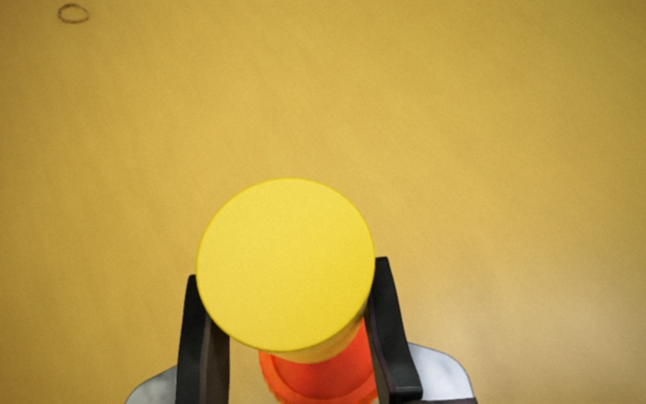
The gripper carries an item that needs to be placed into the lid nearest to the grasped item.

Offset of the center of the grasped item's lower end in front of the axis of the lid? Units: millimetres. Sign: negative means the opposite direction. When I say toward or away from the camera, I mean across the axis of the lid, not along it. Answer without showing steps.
+0.5

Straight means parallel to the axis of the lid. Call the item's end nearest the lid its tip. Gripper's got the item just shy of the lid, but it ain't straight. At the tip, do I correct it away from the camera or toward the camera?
Toward

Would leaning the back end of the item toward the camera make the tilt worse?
Yes

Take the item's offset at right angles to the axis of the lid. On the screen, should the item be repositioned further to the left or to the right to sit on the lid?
It should be repositioned further to the right.

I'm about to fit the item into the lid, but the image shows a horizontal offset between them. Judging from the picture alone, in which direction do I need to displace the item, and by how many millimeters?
Right, 1.5 mm.

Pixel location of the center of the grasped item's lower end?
[308, 306]

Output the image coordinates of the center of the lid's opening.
[324, 342]

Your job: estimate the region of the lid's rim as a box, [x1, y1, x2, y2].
[270, 292, 380, 398]

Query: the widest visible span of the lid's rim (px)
111 px

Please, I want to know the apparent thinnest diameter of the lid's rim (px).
103 px

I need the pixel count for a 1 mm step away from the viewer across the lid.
2.7

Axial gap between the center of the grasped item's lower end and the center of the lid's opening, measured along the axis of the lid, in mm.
32.0 mm

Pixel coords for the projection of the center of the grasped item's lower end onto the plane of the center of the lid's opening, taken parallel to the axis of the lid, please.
[321, 344]
